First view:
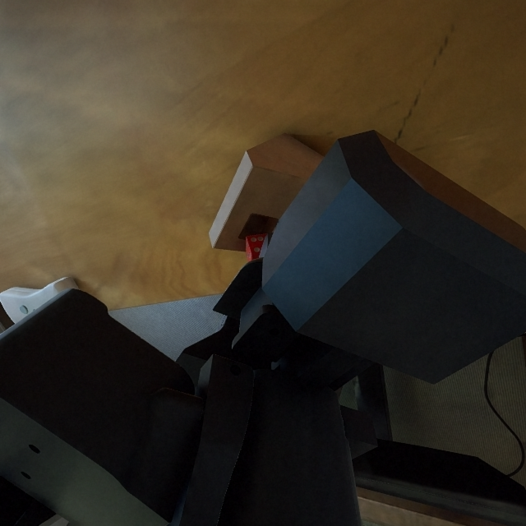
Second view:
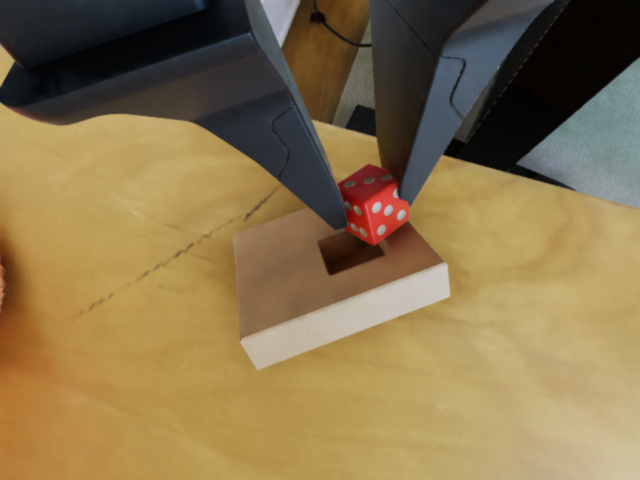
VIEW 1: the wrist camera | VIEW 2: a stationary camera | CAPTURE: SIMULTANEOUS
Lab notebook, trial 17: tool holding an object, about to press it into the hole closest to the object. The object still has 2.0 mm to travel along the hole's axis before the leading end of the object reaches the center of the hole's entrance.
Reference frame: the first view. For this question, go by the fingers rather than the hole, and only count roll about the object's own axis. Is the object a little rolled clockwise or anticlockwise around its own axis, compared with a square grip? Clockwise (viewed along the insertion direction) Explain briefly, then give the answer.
Across its leading end, its midline runs from (245, 245) to (271, 241)
Square in the fingers, that would run from (247, 241) to (269, 246)
So it's rolled about 29° anticlockwise
So: anticlockwise
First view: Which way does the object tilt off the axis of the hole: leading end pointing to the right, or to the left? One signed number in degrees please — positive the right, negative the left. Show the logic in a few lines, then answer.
Leading end at (258, 243)
10 mm back along its center line: (262, 257)
If it were straight, that would be at (263, 257)
The difference has a component of 0.6 px to the left
At about 1.87 px/mm, that's 0.6 / 1.87 = 0.3 mm
Its rear end leans asin(0.3 / 10) = 2° that way, so its leading end points to the right
So: 2
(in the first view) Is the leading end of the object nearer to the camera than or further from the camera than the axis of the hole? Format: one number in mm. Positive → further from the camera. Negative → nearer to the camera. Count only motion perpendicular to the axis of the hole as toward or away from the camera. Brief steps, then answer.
The first view: leading end at (258, 243), hole at (258, 228)
The second view: leading end at (375, 223), hole at (352, 246)
Let g be the gap along the axis, d the offset away from the first view's camera, and s the offset to the right in the first view
s ≈ -2.9 mm
In the first view it looks 7.7 mm out along the axis: 0.73 g + 0.68 d + 0.01 s = 7.7
In the second view it looks 8.3 mm across the axis (right is positive): 0.67 d - 0.74 s = 8.3
Solving: g = 2.0 mm, d = 9.2 mm
So: 9.2
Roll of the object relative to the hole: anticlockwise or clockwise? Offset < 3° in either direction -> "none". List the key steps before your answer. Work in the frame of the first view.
Across its leading end, its midline runs from (245, 245) to (271, 241)
Matched to the hole, that would run from (246, 241) to (270, 245)
So it's rolled about 24° anticlockwise
So: anticlockwise
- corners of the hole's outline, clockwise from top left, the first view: (251, 213), (280, 218), (265, 242), (237, 239)
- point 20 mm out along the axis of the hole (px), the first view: (269, 256)
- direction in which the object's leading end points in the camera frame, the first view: [-0.24, -0.74, 0.63]
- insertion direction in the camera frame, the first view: [-0.27, -0.75, 0.61]
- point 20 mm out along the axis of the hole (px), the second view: (335, 185)
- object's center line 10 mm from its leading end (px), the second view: (369, 195)
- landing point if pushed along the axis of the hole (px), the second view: (376, 229)
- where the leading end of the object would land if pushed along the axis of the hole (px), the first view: (257, 241)
